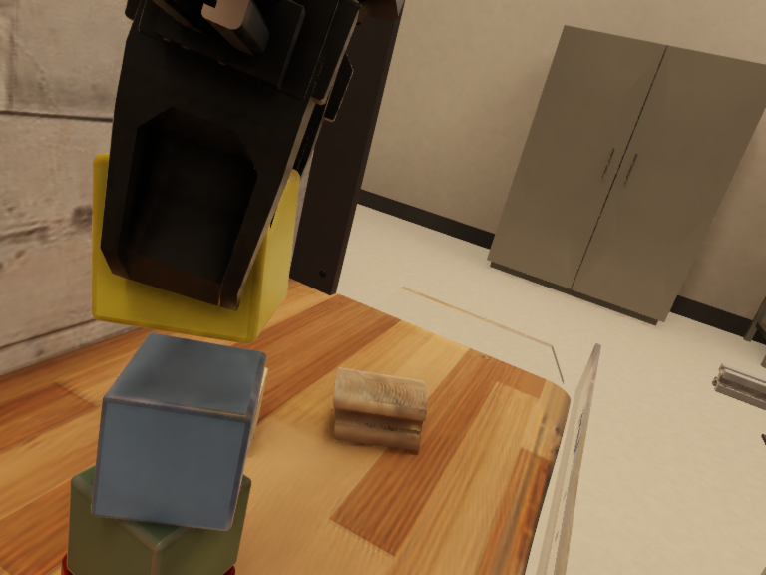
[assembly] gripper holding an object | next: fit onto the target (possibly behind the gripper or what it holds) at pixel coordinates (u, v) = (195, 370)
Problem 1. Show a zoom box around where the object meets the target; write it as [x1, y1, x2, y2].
[0, 140, 370, 510]
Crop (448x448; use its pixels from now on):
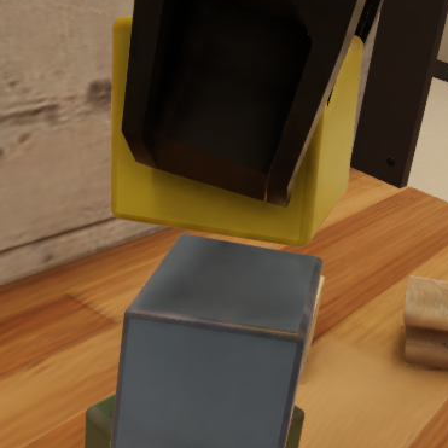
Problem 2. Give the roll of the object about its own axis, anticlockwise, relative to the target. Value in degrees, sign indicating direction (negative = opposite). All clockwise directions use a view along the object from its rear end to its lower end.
-8
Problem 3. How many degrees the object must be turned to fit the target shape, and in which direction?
8° counterclockwise
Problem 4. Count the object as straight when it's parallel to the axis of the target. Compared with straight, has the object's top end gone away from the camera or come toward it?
Away
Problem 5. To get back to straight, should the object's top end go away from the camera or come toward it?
Toward
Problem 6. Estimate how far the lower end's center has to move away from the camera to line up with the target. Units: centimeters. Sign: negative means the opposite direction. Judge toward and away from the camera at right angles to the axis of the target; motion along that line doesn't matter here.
+0.60
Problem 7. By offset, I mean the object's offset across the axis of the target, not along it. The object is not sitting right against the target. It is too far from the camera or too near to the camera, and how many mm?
Too near to the camera, by 6.0 mm.
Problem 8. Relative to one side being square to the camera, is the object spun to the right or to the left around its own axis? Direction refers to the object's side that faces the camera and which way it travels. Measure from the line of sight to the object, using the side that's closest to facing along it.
Left
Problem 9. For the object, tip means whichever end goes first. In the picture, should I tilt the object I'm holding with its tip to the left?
Yes
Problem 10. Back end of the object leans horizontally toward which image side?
Left
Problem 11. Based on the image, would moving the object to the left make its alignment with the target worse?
Yes
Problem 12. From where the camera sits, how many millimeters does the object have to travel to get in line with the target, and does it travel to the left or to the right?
0.8 mm, to the right
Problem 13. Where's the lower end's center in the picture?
(243,204)
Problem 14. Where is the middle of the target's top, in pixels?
(237,279)
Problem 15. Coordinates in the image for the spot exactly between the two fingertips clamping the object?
(244,153)
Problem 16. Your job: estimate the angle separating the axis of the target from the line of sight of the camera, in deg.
59
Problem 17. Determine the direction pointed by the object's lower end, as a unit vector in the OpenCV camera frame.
[-0.15, 0.95, 0.28]
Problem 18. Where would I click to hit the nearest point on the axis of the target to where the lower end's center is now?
(250,191)
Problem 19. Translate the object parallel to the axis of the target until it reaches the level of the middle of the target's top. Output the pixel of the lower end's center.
(229,296)
